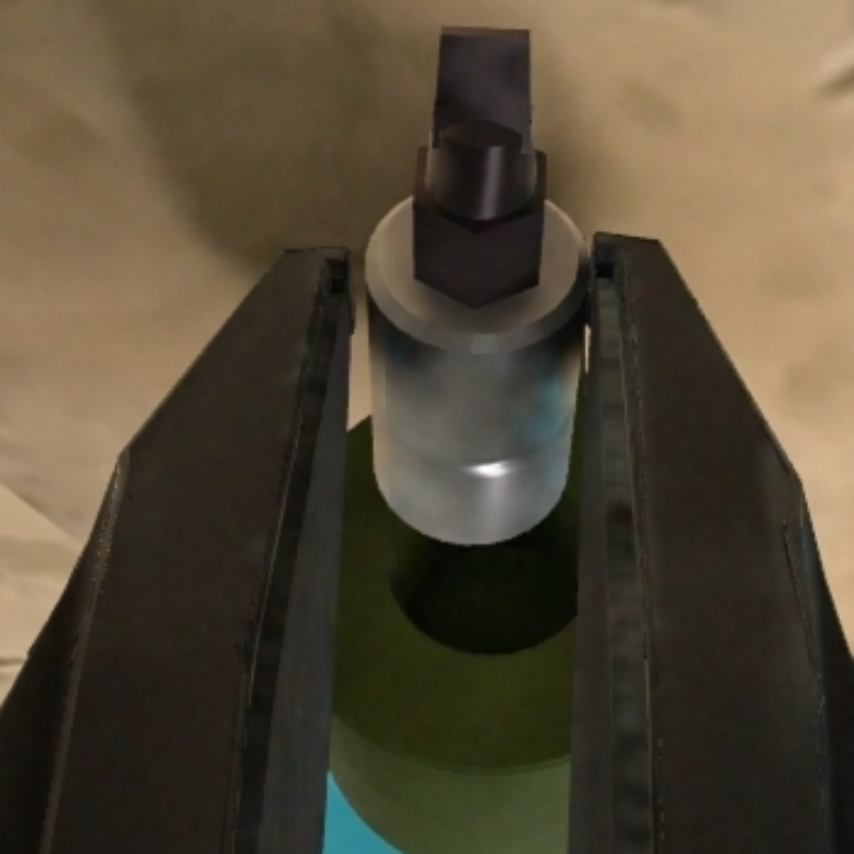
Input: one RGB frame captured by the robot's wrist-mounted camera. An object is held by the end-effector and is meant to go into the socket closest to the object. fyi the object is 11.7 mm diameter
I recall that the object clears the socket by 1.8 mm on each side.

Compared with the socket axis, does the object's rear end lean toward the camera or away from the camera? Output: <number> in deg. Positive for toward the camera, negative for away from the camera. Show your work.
If it were straight, the object would be seen about 32° from end-on
It's seen about 33° from end-on
Its rear end leans 33 - 32 = 1° away from the camera, so its leading end points toward the camera
So: -1
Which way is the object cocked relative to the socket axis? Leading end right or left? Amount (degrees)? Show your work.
Leading end at (470, 464)
30 mm back along its center line: (482, 112)
If it were straight, that would be at (433, 124)
The difference has a component of 50.7 px right
At about 21.32 px/mm, that's 50.7 / 21.32 = 2.4 mm
Its rear end leans asin(2.4 / 30) = 5° that way, so its leading end points left
So: left, 5 degrees
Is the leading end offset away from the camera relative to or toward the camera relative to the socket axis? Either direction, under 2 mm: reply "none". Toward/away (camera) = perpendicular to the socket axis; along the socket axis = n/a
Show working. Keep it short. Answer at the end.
Leading end at (470, 464), socket at (490, 555)
Gap along the axis ≈ 20.8 mm
Pushed straight in, it lands at (488, 620)
Its miss has a component of 64.1 px toward the camera
Scale that way ≈ 12.73 px/mm
Offset = 64.1 / 12.73 = 5.0 mm
So: toward
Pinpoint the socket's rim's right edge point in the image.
(596, 545)
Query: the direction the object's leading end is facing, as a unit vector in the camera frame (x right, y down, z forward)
[0.01, 0.67, 0.74]
